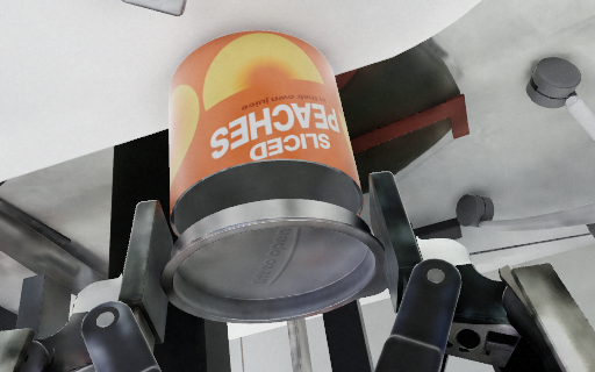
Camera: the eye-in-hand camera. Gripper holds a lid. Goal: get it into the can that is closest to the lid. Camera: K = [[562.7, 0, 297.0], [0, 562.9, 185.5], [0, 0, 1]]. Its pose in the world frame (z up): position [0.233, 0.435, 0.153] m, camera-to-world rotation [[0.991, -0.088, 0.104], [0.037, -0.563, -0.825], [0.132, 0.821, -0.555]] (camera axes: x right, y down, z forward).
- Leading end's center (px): (273, 255)
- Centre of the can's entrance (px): (268, 215)
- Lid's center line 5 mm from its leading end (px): (274, 270)
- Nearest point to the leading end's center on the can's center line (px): (275, 268)
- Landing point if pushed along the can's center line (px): (266, 200)

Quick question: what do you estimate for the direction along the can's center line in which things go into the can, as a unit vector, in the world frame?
[0.00, 0.00, -1.00]

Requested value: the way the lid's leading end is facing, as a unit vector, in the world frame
[0.01, -0.02, -1.00]

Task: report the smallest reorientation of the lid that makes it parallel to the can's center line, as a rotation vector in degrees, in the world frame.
[1, 1, 0]

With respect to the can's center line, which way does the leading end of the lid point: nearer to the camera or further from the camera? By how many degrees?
Further, 1°

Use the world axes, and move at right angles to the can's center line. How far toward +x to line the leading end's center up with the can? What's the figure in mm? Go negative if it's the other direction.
1

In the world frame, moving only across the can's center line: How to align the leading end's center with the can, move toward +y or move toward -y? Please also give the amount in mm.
-y, 9 mm

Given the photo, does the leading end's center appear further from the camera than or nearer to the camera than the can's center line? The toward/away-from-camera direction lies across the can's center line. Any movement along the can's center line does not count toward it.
Nearer

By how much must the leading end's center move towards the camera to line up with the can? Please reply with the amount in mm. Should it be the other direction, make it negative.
-9
